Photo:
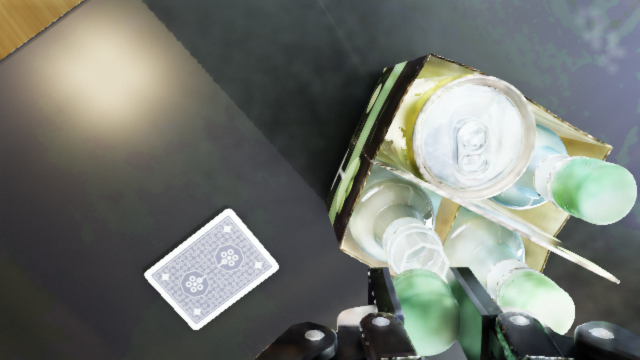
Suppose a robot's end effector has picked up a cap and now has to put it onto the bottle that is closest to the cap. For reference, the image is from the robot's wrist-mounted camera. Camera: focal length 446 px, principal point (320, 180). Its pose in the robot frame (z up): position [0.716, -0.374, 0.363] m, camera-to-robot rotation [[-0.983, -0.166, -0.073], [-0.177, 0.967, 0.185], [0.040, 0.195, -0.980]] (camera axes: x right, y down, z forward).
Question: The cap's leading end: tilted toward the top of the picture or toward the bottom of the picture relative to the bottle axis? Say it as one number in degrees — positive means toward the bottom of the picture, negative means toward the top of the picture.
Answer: -2

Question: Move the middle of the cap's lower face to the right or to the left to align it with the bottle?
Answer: right

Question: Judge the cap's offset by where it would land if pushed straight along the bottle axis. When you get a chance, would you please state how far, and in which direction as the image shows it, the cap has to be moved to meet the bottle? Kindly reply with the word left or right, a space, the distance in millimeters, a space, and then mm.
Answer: right 7 mm

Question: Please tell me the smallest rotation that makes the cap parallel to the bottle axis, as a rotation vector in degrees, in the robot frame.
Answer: [3, -3, 0]

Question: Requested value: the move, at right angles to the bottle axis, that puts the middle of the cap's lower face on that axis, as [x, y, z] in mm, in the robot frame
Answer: [-5.8, -7.6, 0.0]

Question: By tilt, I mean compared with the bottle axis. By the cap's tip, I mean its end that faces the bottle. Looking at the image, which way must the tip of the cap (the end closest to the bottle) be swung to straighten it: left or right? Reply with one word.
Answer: left

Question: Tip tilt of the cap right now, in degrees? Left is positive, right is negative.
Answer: -4°

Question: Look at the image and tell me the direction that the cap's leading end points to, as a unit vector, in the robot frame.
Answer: [-0.06, -0.04, -1.00]

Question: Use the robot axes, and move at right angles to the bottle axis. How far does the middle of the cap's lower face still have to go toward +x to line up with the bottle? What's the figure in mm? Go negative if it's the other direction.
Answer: -6

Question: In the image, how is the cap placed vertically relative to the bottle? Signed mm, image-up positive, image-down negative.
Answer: -6 mm

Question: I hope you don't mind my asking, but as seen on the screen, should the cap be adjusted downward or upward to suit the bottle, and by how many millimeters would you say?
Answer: Upward, 6 mm

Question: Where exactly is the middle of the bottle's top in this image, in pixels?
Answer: (424, 266)

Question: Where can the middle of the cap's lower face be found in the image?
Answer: (416, 298)

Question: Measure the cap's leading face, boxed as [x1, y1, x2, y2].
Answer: [383, 268, 449, 327]

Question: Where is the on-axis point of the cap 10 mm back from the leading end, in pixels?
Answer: (421, 311)

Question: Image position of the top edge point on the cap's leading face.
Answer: (418, 267)

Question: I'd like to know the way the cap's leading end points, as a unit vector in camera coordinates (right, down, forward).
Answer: [0.03, -0.23, 0.97]

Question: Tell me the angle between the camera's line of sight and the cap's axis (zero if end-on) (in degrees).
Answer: 30

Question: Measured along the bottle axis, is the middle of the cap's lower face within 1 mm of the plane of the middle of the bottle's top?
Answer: no

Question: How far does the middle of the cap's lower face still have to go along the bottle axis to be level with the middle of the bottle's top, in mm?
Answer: 16 mm

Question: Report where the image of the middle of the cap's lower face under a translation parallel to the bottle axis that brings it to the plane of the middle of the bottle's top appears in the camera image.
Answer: (407, 281)
